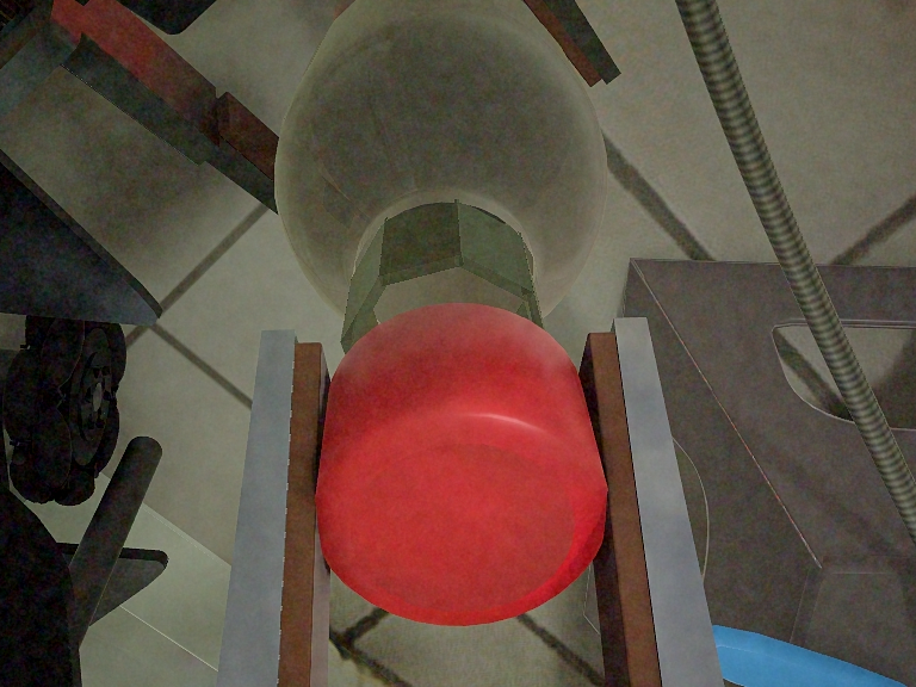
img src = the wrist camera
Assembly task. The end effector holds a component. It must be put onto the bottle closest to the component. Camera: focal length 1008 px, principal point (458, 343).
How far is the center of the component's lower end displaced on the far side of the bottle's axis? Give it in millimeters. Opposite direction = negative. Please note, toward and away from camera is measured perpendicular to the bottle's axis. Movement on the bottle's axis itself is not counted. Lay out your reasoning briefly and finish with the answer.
Leading end at (454, 405), bottle at (447, 353)
Gap along the axis ≈ 1.8 mm
Pushed straight on, it lands at (454, 397)
Its miss has a component of 44.1 px further from the camera
Scale that way ≈ 7.01 px/mm
Offset = 44.1 / 7.01 = 6.3 mm
Answer: +6.3
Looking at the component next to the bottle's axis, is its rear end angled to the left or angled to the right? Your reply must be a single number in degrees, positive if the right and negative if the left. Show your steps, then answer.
Leading end at (454, 405)
20 mm back along its center line: (461, 513)
If it were straight, that would be at (457, 503)
The difference has a component of 4.0 px to the right
At about 9.38 px/mm, that's 4.0 / 9.38 = 0.4 mm
Its rear end leans asin(0.4 / 20) = 1° that way, so its leading end points to the left
Answer: +1
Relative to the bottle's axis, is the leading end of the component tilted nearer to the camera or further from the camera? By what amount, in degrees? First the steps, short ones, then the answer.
If it were straight, the component would be seen about 31° from end-on
It's seen about 35° from end-on
Its rear end leans 35 - 31 = 4° further from the camera, so its leading end points nearer to the camera
Answer: 4° nearer
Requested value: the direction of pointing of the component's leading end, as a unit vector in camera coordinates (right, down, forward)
[-0.04, -0.53, 0.85]
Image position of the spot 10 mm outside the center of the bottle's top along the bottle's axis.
(448, 396)
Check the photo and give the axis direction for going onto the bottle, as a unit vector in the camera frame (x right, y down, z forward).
[-0.02, -0.47, 0.88]
